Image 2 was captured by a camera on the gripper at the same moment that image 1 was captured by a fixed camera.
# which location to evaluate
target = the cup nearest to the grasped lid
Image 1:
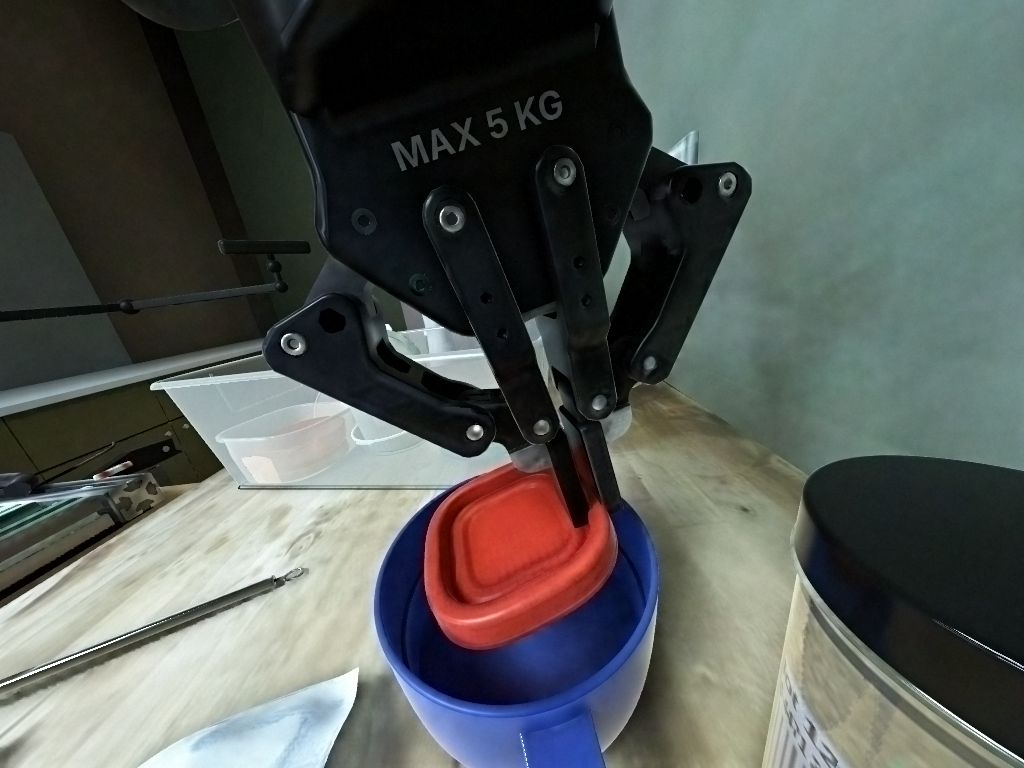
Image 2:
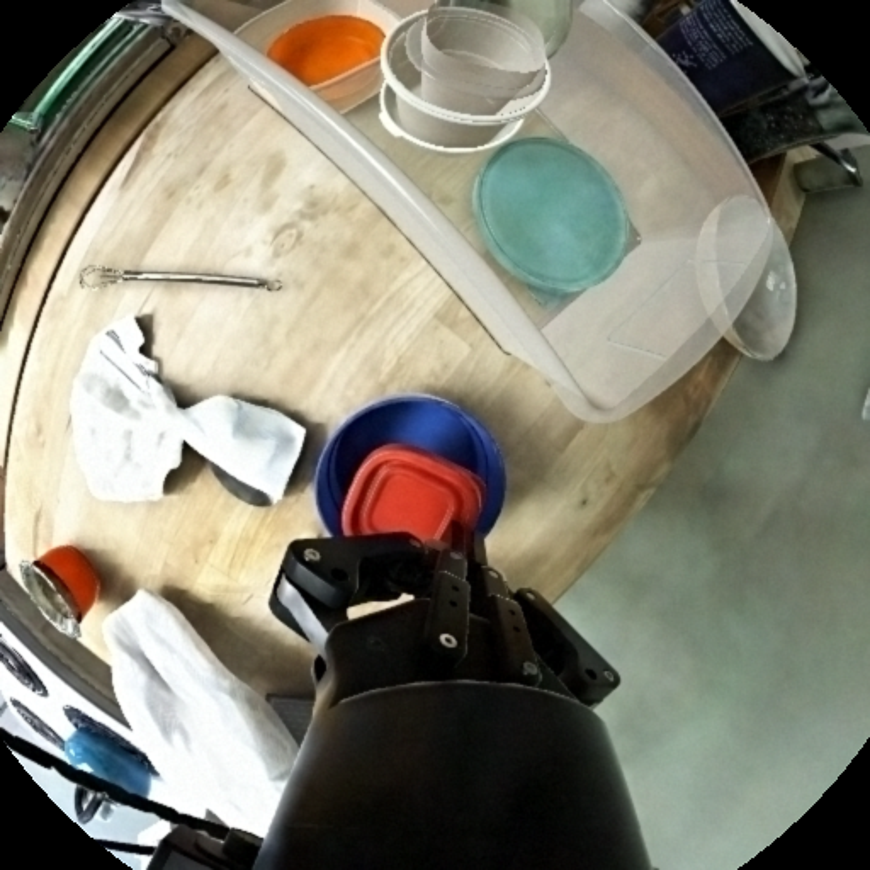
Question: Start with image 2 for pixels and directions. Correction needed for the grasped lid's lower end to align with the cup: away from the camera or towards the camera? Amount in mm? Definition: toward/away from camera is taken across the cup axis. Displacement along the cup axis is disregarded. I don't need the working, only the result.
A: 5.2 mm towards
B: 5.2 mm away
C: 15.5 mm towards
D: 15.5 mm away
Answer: A
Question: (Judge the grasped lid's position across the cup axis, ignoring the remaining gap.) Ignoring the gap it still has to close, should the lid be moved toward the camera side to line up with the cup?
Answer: Yes
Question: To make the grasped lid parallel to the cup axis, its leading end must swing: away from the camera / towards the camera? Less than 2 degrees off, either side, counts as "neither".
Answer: Towards
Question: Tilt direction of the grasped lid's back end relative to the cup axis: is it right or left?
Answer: Left
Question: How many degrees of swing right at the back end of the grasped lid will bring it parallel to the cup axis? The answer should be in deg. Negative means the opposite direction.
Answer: 10.4
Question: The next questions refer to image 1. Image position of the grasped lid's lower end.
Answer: [519, 531]
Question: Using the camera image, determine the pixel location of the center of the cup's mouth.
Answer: [513, 540]
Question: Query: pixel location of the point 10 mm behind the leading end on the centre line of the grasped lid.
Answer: [510, 512]
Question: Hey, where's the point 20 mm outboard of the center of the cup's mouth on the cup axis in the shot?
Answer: [505, 499]
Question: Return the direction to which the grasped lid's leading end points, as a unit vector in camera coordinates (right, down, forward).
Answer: [0.33, 0.88, 0.34]
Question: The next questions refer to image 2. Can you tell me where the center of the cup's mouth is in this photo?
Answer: [412, 494]
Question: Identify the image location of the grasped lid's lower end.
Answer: [414, 509]
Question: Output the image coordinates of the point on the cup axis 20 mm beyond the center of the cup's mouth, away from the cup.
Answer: [415, 511]
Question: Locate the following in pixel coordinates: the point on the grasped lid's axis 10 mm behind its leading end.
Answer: [411, 516]
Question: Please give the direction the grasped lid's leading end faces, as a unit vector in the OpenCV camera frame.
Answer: [0.06, -0.18, 0.98]
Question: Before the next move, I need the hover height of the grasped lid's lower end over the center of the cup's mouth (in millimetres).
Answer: 7.6
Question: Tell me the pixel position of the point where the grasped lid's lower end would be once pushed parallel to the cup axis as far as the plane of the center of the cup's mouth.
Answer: [413, 503]
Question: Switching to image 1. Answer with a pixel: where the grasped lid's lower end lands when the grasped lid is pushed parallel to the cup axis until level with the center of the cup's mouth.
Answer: [521, 546]
